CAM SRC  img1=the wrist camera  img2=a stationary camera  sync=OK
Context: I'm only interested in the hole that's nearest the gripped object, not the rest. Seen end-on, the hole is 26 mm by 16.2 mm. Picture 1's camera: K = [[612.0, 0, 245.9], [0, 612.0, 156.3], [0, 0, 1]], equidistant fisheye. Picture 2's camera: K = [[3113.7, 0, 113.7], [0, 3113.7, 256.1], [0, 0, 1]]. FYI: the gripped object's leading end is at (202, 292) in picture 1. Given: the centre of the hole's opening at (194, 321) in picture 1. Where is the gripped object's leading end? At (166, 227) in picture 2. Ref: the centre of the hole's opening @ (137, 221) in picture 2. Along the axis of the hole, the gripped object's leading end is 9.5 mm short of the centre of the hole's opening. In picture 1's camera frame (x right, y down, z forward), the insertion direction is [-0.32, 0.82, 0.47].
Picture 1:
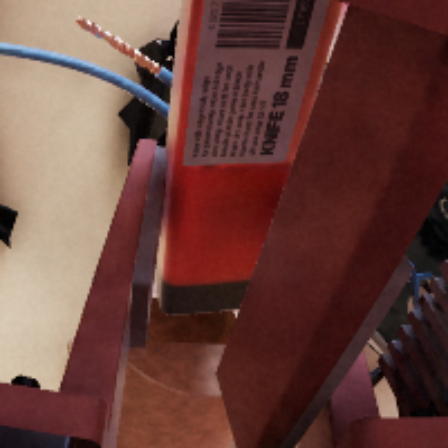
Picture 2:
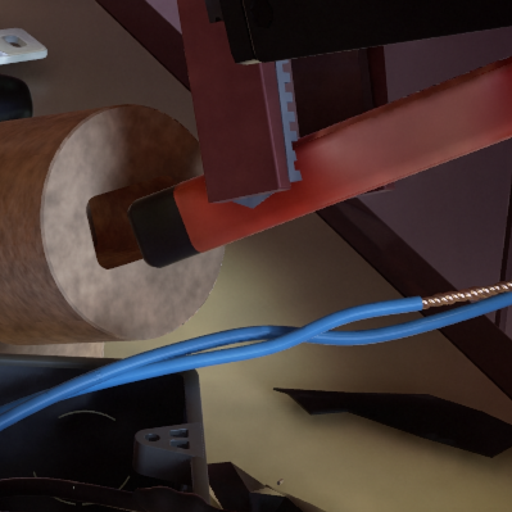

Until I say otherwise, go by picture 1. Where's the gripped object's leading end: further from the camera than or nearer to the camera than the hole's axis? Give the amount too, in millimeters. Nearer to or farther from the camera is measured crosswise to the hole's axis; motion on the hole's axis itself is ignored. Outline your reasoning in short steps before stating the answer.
Picture 1: leading end at (202, 292), hole at (194, 321)
Picture 2: leading end at (166, 227), hole at (137, 221)
Let g be the gap along the axis, d the offset away from picture 1's camera, and s the offset to the right in picture 1
s ≈ -0.8 mm
In picture 1 it looks 7.9 mm out along the axis: 0.72 g + 0.7 d = 7.9
In picture 2 it looks 1.8 mm across the axis (down is positive): 0.96 d - 0.29 s = 1.8
Solving: g = 9.4 mm, d = 1.6 mm
=> further, 1.6 mm

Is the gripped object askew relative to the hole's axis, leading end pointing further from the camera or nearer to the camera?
further

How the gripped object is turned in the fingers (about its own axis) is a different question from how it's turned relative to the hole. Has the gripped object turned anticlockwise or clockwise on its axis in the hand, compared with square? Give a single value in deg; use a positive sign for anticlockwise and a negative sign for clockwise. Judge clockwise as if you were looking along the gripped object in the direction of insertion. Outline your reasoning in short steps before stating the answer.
Across its leading end, its midline runs from (158, 296) to (246, 288)
Square in the fingers, that would run from (158, 287) to (247, 297)
So it's rolled about 13° anticlockwise
=> +13

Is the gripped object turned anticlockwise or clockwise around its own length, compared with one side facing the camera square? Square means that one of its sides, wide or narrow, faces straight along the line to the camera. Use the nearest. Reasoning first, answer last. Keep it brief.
Across its leading end, its midline runs from (158, 296) to (246, 288)
Square to the camera, that would run from (158, 283) to (246, 301)
So it's rolled about 19° anticlockwise
=> anticlockwise

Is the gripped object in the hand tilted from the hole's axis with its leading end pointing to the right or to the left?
right

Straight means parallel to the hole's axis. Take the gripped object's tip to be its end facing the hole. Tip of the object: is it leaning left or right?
Right.

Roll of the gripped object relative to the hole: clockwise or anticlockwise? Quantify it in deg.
anticlockwise, 2°
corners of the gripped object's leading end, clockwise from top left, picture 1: (154, 274), (240, 267), (251, 311), (161, 319)
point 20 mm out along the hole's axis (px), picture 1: (215, 269)
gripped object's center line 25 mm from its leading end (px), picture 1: (214, 234)
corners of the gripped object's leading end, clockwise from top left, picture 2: (120, 208), (187, 184), (211, 245), (144, 271)
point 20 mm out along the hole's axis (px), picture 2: (195, 216)
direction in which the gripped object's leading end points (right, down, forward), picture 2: [-0.71, 0.27, 0.65]
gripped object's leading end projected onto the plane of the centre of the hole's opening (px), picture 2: (138, 229)
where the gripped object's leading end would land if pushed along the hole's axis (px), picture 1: (193, 316)
